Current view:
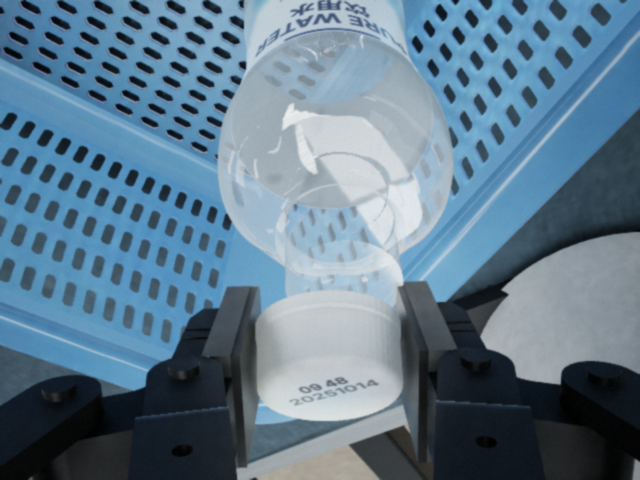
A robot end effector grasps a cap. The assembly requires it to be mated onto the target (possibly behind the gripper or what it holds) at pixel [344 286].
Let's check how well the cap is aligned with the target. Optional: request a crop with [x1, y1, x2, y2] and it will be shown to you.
[170, 210, 440, 480]
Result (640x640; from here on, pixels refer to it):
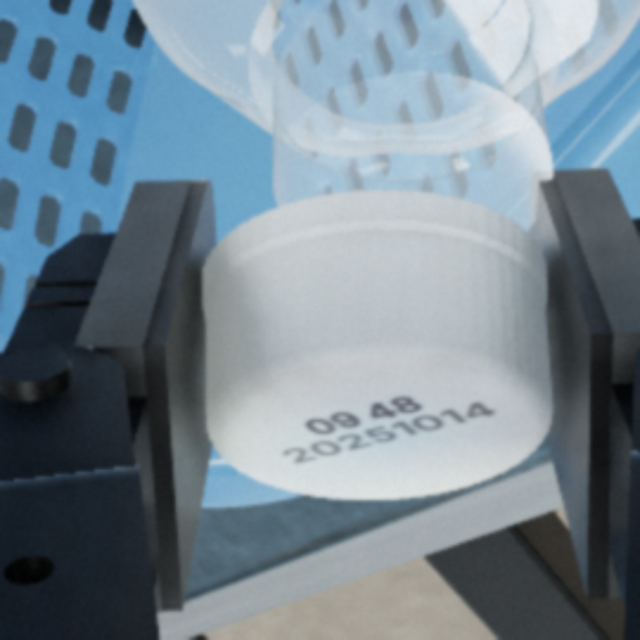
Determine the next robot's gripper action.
Tilt the cap's tail end 15° toward the viewer, pivoting on its leading end. Move the cap 4.0 mm to the right and 6.4 mm toward the viewer. Then slide it straight on.
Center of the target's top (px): [412, 180]
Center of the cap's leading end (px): [373, 280]
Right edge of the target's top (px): [554, 171]
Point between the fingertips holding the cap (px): [375, 299]
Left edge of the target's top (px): [271, 188]
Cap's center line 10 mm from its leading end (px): [378, 383]
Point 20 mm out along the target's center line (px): [425, 351]
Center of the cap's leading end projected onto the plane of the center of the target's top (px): [371, 234]
